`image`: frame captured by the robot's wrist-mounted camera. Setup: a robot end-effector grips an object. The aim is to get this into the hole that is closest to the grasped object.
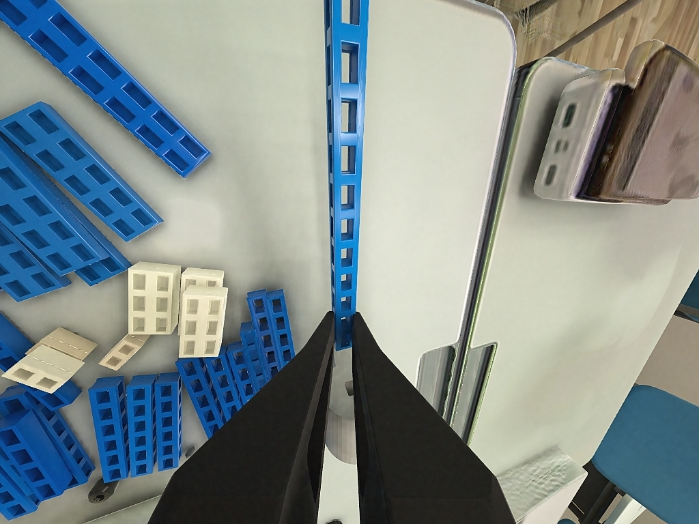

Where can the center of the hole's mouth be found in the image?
[355, 386]
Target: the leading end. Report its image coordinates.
[343, 343]
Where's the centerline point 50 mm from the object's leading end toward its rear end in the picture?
[343, 258]
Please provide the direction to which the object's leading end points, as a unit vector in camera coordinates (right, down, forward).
[-0.02, 0.87, 0.49]
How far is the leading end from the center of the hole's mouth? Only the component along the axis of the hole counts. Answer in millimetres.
29.7 mm
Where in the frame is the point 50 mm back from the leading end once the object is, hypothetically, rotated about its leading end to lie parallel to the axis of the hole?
[343, 251]
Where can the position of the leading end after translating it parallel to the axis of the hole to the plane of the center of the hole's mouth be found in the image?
[343, 386]
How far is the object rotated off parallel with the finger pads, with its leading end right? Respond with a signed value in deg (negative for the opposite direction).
0
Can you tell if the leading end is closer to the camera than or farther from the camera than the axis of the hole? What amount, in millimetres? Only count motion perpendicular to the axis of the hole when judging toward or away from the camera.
Closer, 0.3 mm
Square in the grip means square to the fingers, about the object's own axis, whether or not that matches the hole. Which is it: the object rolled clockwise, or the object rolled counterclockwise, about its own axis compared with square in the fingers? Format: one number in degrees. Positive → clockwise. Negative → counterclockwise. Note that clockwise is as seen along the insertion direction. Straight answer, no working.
-19
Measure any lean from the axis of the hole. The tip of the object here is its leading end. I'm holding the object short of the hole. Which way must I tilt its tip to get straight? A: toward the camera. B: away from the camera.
A
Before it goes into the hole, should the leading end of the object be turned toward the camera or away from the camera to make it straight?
toward
